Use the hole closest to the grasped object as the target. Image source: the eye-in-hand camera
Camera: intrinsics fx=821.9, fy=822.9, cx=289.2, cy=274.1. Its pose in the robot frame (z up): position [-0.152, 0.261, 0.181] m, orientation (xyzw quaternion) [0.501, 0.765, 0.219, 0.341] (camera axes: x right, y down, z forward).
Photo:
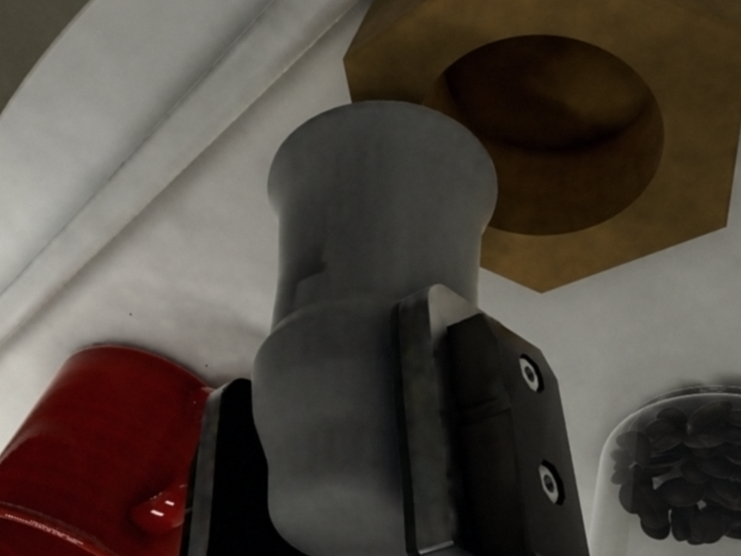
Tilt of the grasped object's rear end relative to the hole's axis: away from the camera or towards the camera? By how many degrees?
4 degrees away

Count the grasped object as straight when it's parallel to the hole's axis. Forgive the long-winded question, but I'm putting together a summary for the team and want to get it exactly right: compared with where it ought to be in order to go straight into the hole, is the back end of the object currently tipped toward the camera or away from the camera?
Away

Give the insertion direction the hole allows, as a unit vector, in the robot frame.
[0.00, 0.00, -1.00]

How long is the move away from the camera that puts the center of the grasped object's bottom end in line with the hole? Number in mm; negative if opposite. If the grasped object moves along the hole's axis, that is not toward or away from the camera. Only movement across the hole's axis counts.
-8.4

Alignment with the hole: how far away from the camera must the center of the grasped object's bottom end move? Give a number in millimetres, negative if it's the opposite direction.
-8.4

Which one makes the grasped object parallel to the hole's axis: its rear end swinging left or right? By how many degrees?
12 degrees left

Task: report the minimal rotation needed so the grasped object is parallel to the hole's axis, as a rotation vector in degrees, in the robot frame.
[13, -1, 0]

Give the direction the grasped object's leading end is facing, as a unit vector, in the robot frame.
[-0.02, -0.22, -0.98]

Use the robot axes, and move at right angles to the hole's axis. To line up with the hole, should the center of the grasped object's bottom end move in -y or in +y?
+y
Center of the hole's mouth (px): (533, 144)
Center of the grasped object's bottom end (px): (380, 189)
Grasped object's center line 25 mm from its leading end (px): (376, 287)
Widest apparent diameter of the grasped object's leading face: 228 px
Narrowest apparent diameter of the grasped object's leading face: 165 px
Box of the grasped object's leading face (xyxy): [268, 98, 496, 262]
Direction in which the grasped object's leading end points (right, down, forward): [0.10, -0.76, 0.64]

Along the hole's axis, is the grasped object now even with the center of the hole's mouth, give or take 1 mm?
No
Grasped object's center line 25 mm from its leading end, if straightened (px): (348, 275)
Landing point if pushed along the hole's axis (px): (396, 146)
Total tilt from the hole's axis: 13 degrees
